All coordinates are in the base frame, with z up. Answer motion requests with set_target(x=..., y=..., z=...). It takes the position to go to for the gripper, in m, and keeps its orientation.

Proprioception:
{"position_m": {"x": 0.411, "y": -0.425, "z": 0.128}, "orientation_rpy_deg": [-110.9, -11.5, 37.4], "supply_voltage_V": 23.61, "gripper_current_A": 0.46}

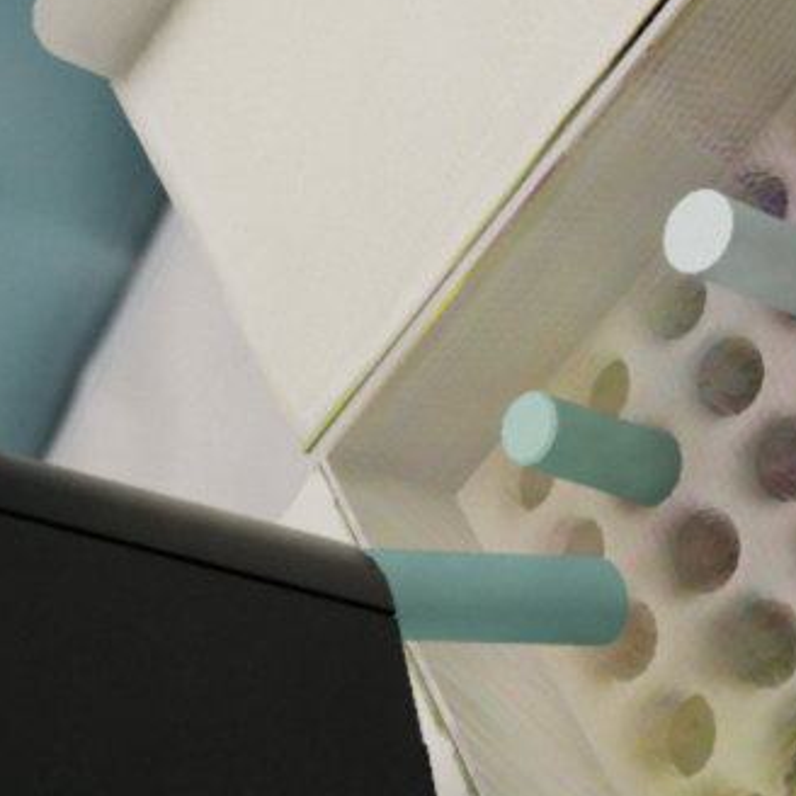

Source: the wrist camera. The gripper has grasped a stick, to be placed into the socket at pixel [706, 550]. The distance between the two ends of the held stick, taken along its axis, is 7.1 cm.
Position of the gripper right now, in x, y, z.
{"x": 0.411, "y": -0.425, "z": 0.128}
